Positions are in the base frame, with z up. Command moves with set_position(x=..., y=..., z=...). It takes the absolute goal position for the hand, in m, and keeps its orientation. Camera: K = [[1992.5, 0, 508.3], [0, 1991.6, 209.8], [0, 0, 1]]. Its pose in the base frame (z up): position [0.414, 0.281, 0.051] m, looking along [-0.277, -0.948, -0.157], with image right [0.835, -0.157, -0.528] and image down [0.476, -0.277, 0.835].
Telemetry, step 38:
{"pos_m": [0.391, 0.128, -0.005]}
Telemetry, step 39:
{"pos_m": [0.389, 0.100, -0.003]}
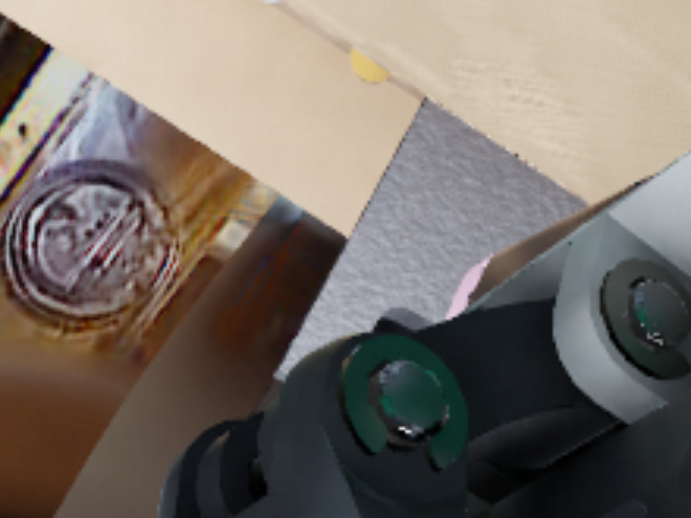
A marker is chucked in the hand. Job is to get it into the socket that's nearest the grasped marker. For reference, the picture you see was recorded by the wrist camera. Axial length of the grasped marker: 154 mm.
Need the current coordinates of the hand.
[0.389, 0.100, -0.003]
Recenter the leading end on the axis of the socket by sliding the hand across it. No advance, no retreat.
set_position(x=0.388, y=0.100, z=-0.003)
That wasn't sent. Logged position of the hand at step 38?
[0.391, 0.128, -0.005]
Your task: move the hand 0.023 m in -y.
set_position(x=0.389, y=0.077, z=-0.003)
